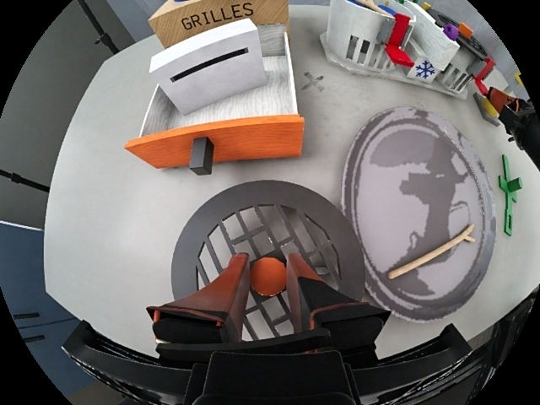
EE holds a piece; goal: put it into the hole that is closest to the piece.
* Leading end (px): (226, 190)
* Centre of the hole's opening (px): (208, 63)
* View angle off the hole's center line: 32 degrees
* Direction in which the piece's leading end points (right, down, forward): [-0.45, -0.84, 0.30]
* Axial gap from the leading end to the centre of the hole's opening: 131.6 mm
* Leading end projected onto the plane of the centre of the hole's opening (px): (202, 86)
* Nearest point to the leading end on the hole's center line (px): (237, 170)
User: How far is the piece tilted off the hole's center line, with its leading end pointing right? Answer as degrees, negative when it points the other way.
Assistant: -8
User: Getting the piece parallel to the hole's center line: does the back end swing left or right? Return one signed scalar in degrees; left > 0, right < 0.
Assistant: 8
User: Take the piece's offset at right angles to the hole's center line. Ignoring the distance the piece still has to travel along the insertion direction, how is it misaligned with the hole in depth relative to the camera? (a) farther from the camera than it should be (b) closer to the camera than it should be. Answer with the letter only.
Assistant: a
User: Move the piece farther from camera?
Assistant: No
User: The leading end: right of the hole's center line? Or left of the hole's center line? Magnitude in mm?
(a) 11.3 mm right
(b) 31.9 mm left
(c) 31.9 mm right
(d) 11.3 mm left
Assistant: d
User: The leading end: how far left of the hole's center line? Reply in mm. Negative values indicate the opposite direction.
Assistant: 11.3
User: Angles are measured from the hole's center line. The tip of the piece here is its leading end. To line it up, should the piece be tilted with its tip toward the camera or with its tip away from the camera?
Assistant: Tilt it 6° with its tip toward the camera.
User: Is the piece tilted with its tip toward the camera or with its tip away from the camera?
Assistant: It's tilted 6° with its tip away from the camera.
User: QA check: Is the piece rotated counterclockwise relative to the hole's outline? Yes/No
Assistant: No
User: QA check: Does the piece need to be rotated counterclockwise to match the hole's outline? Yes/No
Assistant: Yes
